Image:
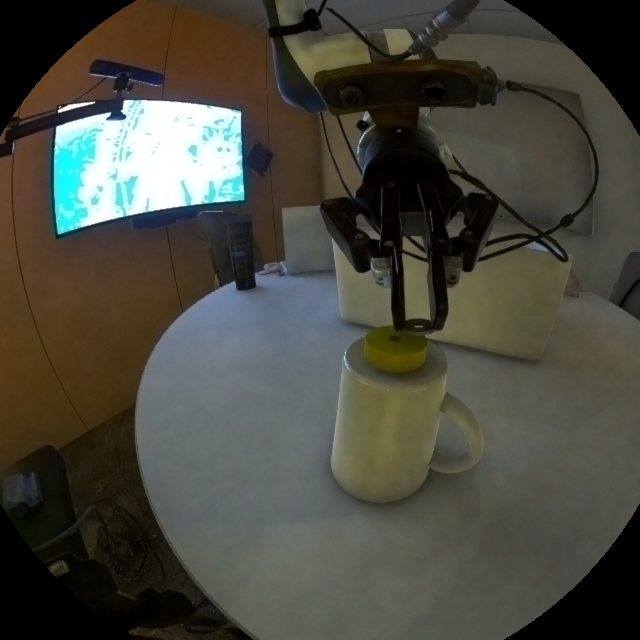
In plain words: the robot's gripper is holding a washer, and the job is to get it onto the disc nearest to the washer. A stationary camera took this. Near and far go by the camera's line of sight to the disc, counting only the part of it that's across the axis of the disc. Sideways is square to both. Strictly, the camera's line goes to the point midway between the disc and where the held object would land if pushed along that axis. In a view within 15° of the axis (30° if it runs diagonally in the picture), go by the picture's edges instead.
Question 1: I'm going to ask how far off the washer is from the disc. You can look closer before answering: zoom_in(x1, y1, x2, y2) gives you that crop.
zoom_in(330, 250, 510, 430)
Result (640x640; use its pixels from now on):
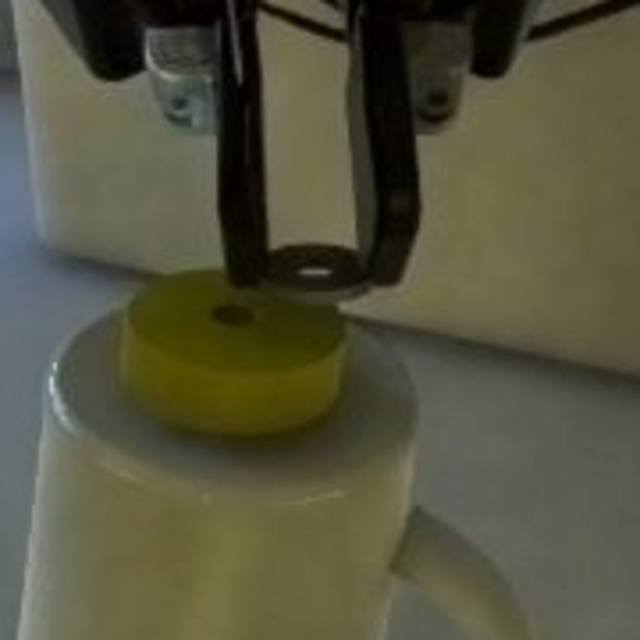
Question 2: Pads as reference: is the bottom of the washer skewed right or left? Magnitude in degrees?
Unclear from this view: probably between 18 degrees left and 47 degrees right. A closer look or another angle would help.
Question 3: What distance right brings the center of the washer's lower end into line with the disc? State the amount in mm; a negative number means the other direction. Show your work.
Bottom at (314, 278), disc at (236, 314)
Gap along the axis ≈ 8.3 mm
Pushed straight on, it lands at (309, 326)
Its miss has a component of 73.7 px right
Scale that way ≈ 6.22 px/mm
Offset = 73.7 / 6.22 = 11.8 mm
Answer: -11.8
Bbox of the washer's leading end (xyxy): [254, 254, 375, 304]
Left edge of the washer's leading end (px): (254, 276)
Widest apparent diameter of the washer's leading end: 121 px
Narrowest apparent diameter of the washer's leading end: 49 px
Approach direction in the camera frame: [0.05, 0.92, 0.40]
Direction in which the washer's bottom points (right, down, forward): [0.12, 0.93, 0.35]
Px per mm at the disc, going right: 6.2
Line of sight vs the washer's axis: 67 degrees
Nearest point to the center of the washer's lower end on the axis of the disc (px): (240, 266)
